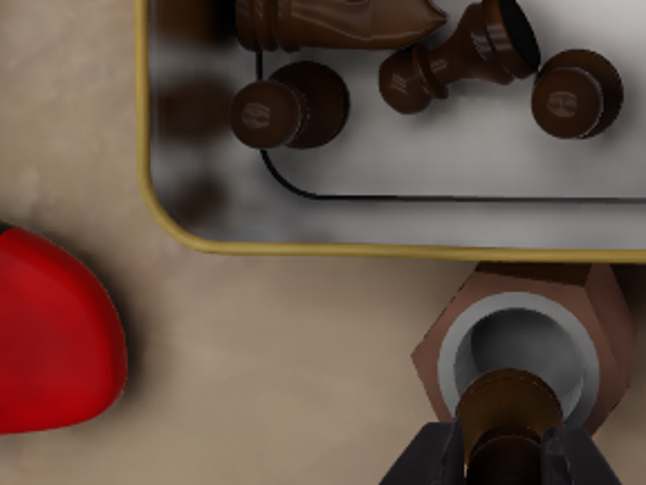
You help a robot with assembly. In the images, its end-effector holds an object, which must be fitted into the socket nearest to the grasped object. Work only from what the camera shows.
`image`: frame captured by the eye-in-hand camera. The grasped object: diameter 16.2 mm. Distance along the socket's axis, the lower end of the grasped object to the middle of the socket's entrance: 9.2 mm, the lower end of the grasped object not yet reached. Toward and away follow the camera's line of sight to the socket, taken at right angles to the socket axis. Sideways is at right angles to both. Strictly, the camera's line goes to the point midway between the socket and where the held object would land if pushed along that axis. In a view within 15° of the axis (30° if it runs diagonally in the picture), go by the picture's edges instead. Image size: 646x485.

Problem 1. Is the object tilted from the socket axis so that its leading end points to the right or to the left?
left
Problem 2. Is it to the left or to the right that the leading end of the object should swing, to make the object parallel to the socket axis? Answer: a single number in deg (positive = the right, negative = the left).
9
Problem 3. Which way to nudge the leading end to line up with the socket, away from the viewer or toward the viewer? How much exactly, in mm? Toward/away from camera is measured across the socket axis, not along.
3.1 mm toward
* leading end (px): (508, 414)
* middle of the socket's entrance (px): (518, 372)
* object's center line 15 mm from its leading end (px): (509, 455)
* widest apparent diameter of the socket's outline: 132 px
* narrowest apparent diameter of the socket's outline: 126 px
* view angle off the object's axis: 21 deg
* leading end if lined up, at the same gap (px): (509, 392)
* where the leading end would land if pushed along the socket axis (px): (517, 393)
